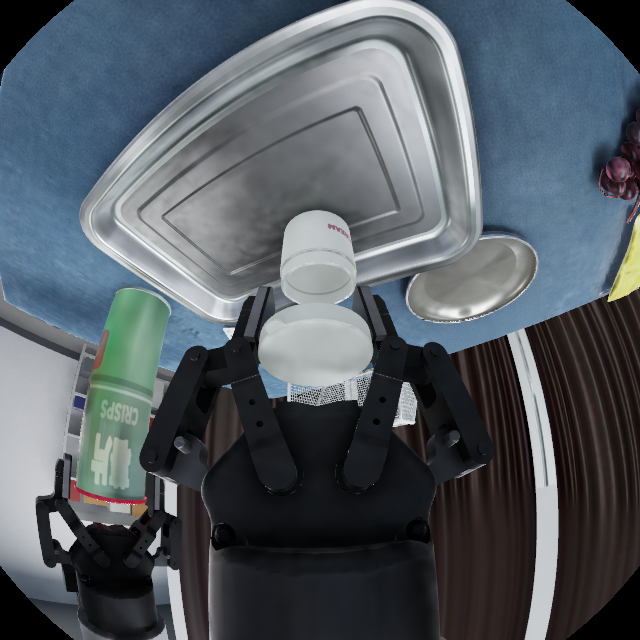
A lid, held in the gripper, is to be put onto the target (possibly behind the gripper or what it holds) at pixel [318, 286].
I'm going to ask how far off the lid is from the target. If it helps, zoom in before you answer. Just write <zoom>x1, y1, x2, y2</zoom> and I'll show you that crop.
<zoom>170, 180, 430, 440</zoom>
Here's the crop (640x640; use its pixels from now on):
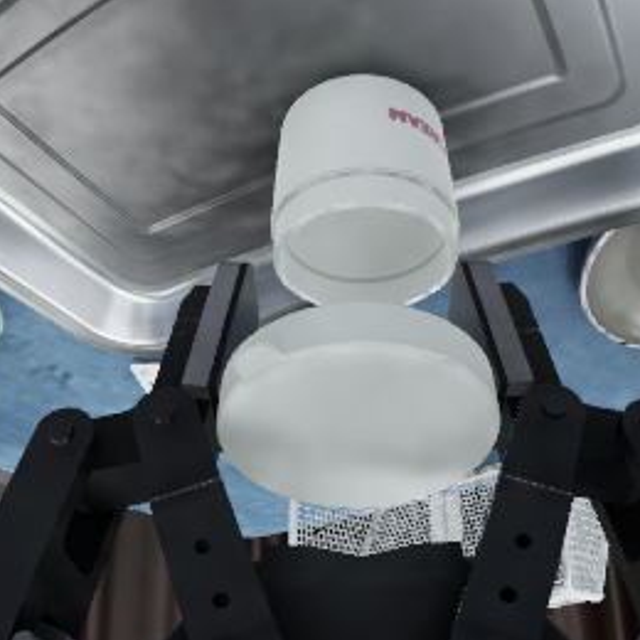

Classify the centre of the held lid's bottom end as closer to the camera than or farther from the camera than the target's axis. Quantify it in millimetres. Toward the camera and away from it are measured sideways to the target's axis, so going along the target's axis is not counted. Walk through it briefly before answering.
Leading end at [357, 398], target at [365, 263]
Gap along the axis ≈ 42.7 mm
Pushed straight on, it lands at [353, 226]
Its miss has a component of 36.7 px closer to the camera
Scale that way ≈ 2.58 px/mm
Offset = 36.7 / 2.58 = 14.2 mm
So: 14.2 mm closer

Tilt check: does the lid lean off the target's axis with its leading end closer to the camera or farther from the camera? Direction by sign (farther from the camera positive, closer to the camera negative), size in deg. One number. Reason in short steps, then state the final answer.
If it were straight, the lid would be seen about 65° from end-on
It's seen about 53° from end-on
Its rear end leans 65 - 53 = 12° closer to the camera, so its leading end points farther from the camera
So: 12

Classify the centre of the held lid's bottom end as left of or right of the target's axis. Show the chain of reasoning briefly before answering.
Leading end at [357, 398], target at [365, 263]
Gap along the axis ≈ 42.7 mm
Pushed straight on, it lands at [353, 226]
Its miss has a component of 11.2 px left
Scale that way ≈ 4.24 px/mm
Offset = 11.2 / 4.24 = 2.6 mm
So: left
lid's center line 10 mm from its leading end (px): [359, 440]
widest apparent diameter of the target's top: 185 px
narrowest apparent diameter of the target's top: 110 px
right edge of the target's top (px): [458, 261]
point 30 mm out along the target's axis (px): [369, 372]
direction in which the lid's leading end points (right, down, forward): [-0.04, -0.74, 0.67]
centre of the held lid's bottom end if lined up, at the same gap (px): [371, 425]
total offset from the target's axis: 14.5 mm
